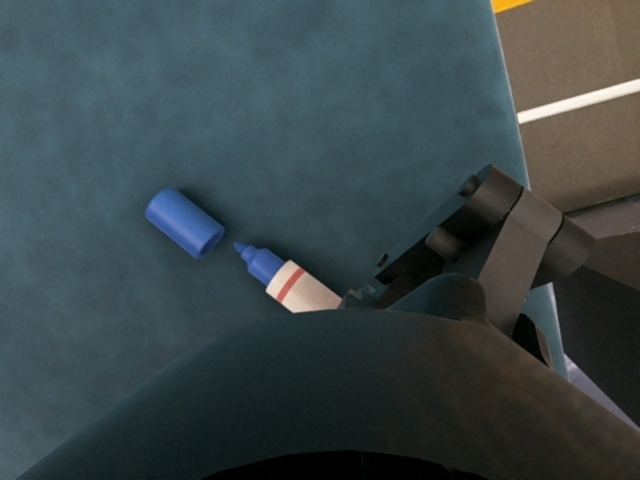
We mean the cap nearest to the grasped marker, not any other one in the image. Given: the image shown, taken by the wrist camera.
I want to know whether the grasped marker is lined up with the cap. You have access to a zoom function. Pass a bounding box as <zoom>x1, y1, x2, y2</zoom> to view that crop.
<zoom>170, 190, 300, 320</zoom>
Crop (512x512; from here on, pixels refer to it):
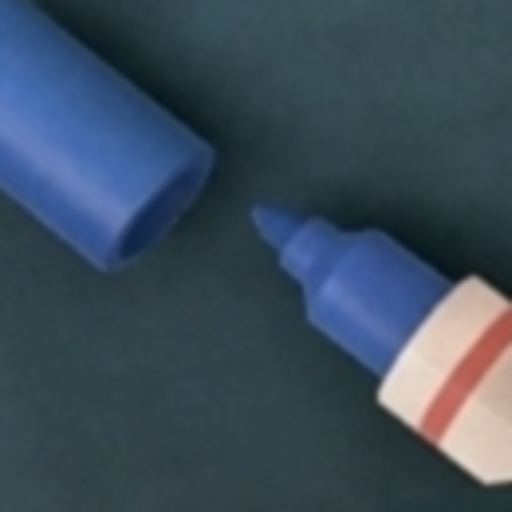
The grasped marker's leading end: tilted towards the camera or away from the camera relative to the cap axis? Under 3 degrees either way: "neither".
Away
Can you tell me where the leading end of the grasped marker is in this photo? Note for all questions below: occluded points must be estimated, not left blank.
(255, 207)
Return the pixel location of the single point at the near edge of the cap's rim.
(150, 204)
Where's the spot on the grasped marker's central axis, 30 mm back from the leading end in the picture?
(457, 361)
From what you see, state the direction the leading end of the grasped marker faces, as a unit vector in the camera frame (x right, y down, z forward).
[-0.80, -0.59, 0.13]
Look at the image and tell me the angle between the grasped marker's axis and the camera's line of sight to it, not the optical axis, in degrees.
73 degrees
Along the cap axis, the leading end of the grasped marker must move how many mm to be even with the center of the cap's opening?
8.3 mm
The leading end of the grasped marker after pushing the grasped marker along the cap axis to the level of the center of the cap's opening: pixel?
(200, 162)
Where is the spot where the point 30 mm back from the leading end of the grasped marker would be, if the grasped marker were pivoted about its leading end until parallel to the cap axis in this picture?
(454, 367)
